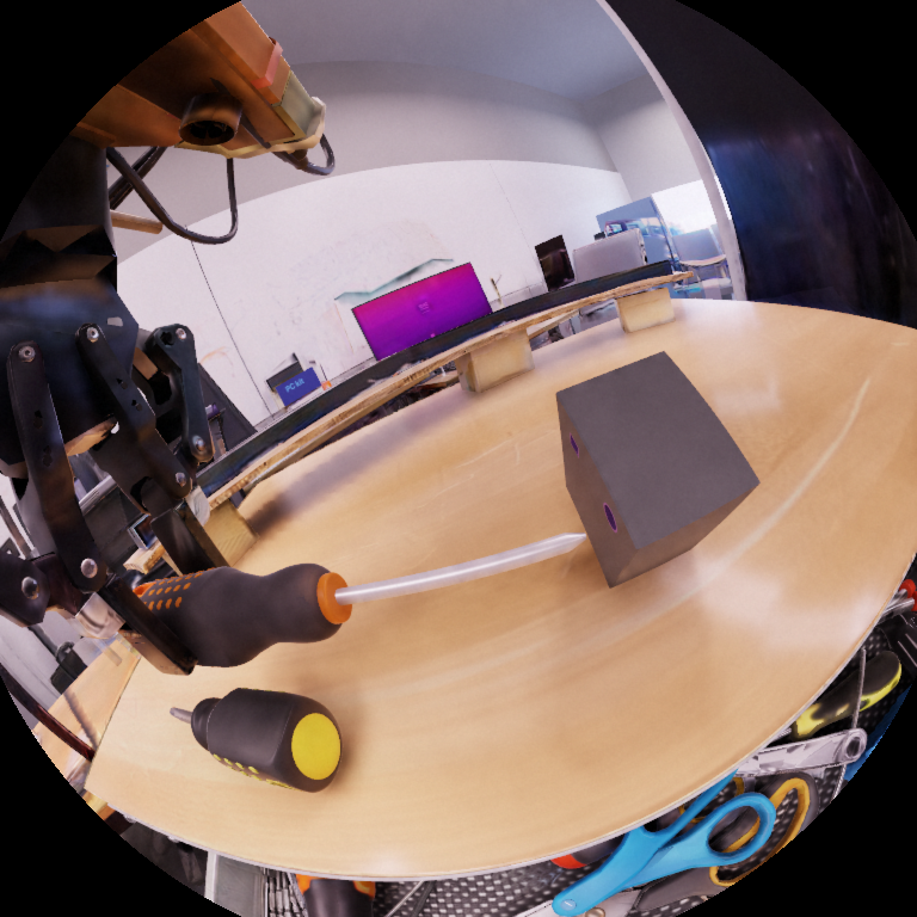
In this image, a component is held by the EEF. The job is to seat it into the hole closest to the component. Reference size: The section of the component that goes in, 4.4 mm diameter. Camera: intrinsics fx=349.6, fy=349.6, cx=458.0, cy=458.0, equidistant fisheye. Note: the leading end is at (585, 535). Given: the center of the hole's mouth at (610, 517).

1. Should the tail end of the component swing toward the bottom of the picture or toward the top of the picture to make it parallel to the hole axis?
Down
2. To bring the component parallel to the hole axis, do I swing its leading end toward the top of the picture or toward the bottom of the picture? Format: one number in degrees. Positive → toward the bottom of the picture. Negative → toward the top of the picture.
-4
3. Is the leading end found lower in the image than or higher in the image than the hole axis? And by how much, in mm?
1.6 mm lower
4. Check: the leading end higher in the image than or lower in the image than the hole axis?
Lower
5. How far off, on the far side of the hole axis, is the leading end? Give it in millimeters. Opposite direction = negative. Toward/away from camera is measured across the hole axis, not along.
0.5
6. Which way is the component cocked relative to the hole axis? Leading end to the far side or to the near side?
Far side
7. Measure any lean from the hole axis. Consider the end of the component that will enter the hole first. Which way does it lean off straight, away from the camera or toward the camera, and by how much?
Away from the camera, 2°
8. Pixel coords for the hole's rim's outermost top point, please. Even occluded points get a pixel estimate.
(605, 504)
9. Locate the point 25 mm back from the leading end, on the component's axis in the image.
(478, 568)
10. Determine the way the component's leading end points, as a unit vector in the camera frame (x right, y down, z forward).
[0.95, -0.30, -0.11]
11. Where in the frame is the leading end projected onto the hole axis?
(583, 529)
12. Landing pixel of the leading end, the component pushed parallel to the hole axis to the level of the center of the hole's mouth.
(612, 524)
